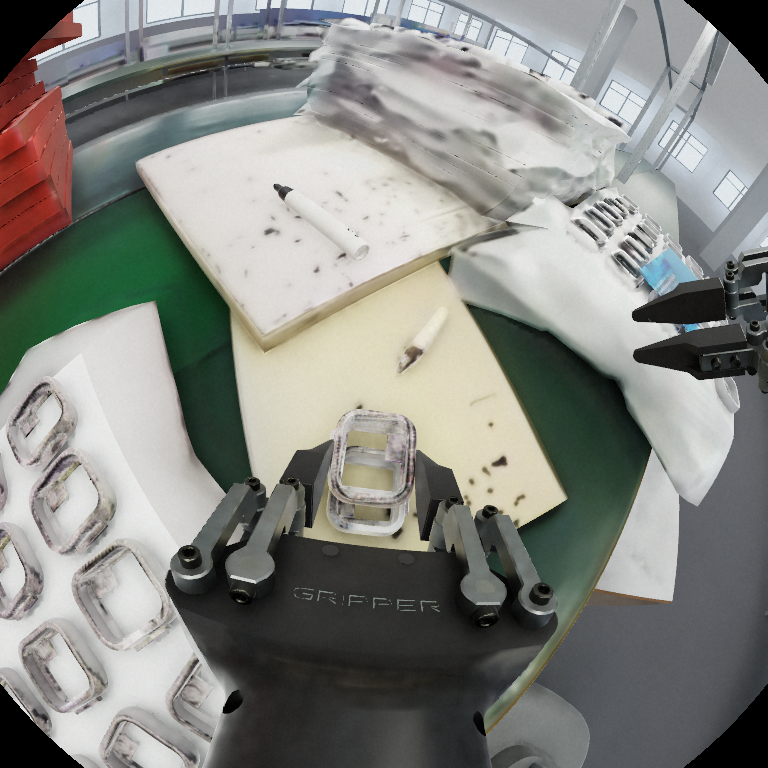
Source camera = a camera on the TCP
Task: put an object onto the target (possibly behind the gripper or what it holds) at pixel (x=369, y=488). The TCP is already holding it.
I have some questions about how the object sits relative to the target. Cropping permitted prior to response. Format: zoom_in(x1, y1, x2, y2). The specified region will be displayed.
zoom_in(280, 380, 480, 580)
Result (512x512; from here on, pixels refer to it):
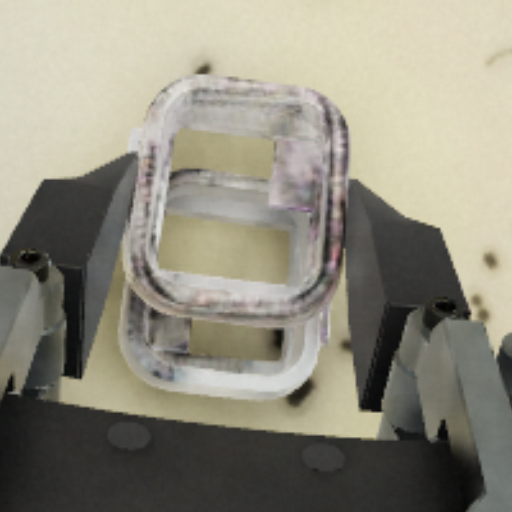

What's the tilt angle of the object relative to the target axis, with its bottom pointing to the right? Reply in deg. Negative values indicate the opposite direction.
+7

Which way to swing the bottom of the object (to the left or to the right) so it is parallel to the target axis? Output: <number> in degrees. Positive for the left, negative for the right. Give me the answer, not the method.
+7

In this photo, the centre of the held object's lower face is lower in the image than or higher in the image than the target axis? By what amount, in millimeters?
13 mm higher
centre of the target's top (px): (229, 277)
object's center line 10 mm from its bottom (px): (241, 191)
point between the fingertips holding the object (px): (242, 176)
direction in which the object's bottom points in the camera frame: [-0.09, 0.49, 0.87]
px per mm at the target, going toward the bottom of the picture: 4.6
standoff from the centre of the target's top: 10 mm
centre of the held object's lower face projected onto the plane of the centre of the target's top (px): (229, 218)
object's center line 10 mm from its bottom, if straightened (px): (247, 191)
